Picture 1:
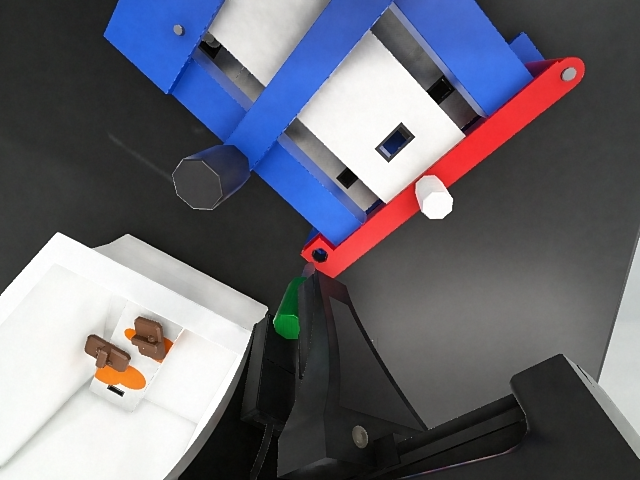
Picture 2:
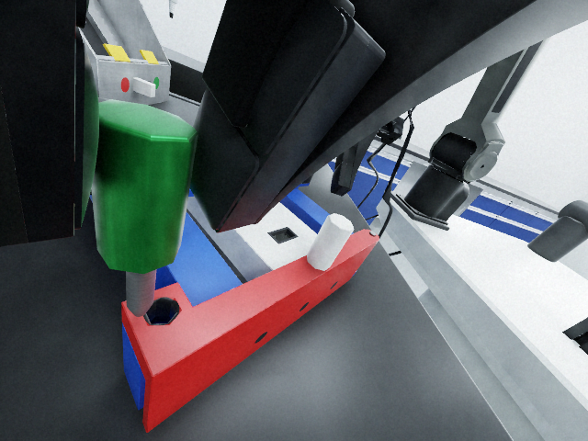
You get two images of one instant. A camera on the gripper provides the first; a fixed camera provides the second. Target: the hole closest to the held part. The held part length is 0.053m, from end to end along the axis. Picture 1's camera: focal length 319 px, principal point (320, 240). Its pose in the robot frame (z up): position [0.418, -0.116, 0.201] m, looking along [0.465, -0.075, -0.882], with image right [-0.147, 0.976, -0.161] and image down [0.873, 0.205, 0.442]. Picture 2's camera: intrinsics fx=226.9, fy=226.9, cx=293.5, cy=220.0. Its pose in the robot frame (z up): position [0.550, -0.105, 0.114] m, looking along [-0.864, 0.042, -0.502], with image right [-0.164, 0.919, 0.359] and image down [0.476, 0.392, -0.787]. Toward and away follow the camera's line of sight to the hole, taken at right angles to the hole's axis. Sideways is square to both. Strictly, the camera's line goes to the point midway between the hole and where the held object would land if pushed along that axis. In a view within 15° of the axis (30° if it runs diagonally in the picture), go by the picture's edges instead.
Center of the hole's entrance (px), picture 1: (319, 255)
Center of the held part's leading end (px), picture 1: (311, 263)
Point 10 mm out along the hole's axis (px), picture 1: (316, 264)
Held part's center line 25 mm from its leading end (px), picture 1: (302, 289)
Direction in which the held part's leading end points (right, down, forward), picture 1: [0.15, -0.45, 0.88]
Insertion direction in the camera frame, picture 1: [0.16, -0.44, 0.88]
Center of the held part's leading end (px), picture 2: (140, 312)
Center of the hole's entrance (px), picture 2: (162, 310)
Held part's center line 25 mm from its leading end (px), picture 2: (142, 246)
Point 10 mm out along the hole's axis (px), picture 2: (164, 289)
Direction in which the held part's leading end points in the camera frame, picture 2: [-0.37, 0.78, 0.51]
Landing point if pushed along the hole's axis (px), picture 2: (139, 318)
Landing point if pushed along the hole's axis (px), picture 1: (312, 260)

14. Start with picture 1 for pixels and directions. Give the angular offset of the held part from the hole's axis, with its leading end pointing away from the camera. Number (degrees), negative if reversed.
0

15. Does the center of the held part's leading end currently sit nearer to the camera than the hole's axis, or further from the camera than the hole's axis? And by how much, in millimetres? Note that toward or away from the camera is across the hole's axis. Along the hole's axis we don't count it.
4.9 mm further

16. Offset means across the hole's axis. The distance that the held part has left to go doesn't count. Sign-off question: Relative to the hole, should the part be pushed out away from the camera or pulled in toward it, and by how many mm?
In toward the camera, 4.9 mm

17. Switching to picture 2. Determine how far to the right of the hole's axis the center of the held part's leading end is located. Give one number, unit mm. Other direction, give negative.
-5.4

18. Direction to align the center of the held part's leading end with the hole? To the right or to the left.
Right

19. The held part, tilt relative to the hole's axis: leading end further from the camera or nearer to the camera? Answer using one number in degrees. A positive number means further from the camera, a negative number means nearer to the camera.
1

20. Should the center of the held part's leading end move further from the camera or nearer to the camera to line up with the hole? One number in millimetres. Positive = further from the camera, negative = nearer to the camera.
1.8
